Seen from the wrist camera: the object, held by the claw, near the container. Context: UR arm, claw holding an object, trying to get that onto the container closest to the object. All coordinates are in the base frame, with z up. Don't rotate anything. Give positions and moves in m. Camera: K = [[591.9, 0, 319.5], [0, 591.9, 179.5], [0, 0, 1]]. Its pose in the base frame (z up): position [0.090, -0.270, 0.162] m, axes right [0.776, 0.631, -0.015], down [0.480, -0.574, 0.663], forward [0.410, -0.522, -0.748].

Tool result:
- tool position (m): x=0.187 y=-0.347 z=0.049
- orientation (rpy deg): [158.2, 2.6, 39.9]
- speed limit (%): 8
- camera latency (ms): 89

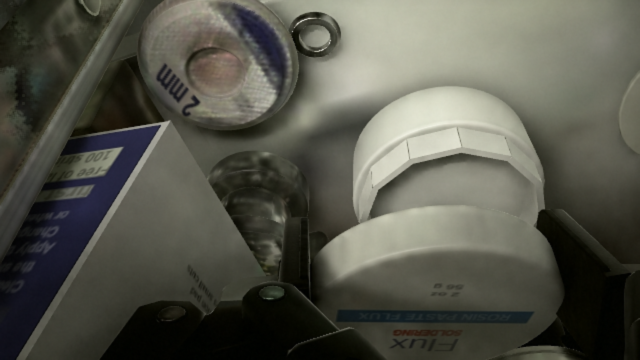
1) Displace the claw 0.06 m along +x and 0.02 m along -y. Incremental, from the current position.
x=0.060 y=-0.020 z=0.000
